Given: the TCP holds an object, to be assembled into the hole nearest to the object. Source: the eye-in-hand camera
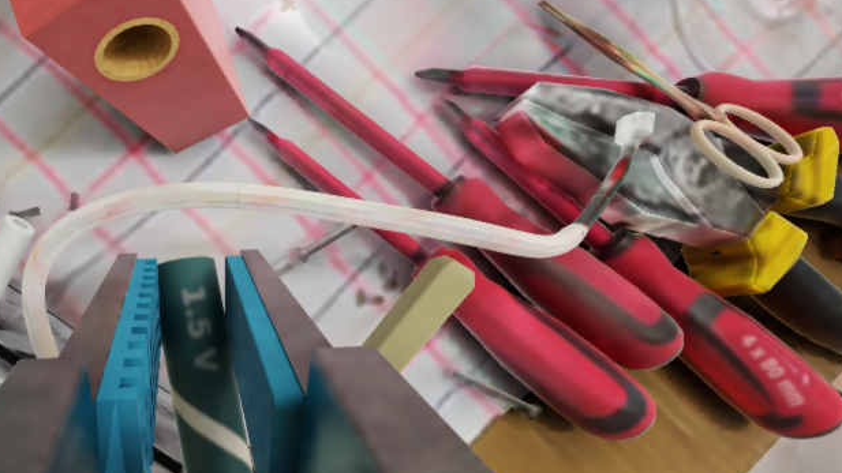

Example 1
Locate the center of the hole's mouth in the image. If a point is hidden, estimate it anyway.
(137, 52)
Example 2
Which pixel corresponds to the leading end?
(181, 263)
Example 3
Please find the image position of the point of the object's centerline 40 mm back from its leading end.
(216, 458)
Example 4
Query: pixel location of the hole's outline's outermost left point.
(103, 64)
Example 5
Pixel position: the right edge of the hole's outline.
(171, 40)
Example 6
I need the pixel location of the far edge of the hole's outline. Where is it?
(143, 73)
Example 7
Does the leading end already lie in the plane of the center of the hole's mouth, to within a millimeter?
no
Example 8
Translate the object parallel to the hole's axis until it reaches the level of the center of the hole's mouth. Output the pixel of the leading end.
(112, 54)
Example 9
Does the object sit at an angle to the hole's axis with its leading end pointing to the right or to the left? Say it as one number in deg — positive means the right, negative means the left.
8
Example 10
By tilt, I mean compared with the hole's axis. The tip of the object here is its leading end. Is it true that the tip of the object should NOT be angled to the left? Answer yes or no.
no
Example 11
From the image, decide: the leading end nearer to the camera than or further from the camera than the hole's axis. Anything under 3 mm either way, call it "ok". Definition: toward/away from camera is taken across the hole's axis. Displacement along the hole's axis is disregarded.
ok
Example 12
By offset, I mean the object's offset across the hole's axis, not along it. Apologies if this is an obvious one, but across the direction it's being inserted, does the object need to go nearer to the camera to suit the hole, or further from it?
further
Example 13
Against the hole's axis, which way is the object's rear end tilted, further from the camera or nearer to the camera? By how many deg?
nearer, 1°
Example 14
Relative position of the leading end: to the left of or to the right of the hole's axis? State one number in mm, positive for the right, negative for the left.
-4.9
